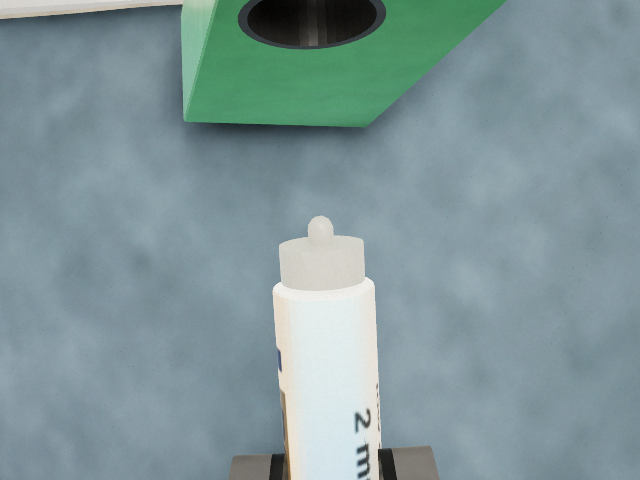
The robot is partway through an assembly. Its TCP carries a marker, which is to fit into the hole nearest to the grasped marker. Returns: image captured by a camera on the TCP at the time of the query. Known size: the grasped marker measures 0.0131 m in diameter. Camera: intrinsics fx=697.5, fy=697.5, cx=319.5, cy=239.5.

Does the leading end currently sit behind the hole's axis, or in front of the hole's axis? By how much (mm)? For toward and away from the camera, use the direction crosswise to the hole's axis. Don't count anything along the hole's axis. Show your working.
Leading end at (319, 215), hole at (312, 19)
Gap along the axis ≈ 28.8 mm
Pushed straight in, it lands at (308, 1)
Its miss has a component of 18.1 px toward the viewer
Scale that way ≈ 3.37 px/mm
Offset = 18.1 / 3.37 = 5.4 mm
=> in front, 5.4 mm
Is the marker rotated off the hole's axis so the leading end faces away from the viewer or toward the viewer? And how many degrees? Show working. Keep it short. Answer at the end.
If it were straight, the marker would be seen about 80° from end-on
It's seen about 99° from end-on
Its rear end leans 99 - 80 = 19° away from the viewer, so its leading end points toward the viewer
=> toward, 19 degrees
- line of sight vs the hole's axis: 65 degrees
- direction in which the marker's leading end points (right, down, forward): [-0.06, -0.98, -0.19]
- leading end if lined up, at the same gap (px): (323, 222)
